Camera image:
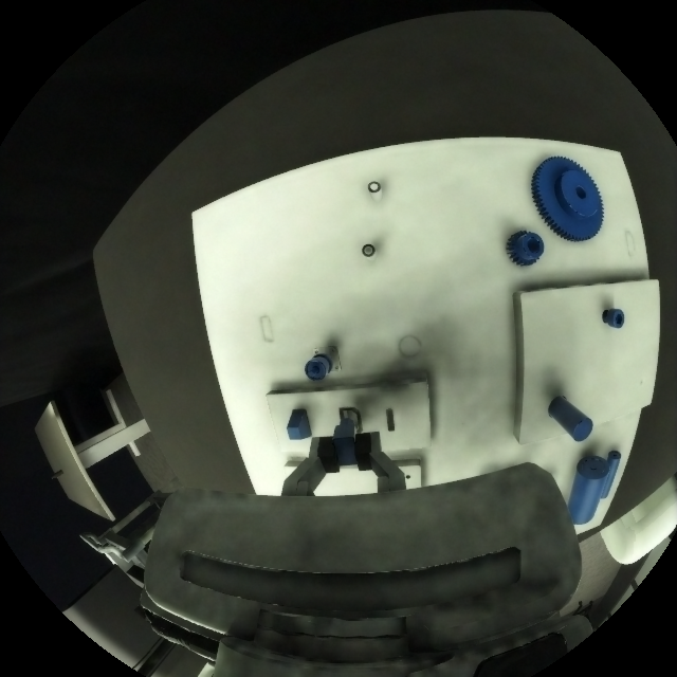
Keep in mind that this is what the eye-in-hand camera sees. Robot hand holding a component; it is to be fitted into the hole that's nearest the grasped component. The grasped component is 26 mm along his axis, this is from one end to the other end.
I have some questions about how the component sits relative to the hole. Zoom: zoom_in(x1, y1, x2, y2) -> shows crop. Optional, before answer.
zoom_in(290, 370, 400, 480)
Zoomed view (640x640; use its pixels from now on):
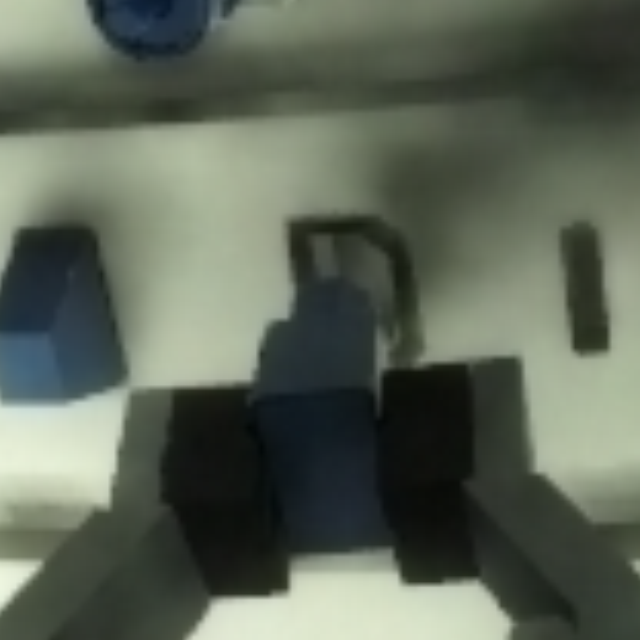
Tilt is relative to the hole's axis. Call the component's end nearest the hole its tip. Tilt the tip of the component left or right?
Right
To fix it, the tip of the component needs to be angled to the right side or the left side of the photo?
It needs to be angled to the right side.
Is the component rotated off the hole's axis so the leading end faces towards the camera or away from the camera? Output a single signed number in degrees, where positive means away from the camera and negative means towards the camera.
-1
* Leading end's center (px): (344, 342)
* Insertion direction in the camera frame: [0.23, -0.18, 0.96]
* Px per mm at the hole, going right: 8.3
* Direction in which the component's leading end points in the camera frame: [0.10, -0.24, 0.97]
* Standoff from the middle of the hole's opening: 10.6 mm
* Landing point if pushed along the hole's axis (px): (362, 300)
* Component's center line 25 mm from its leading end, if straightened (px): (294, 460)
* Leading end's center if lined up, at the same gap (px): (339, 343)
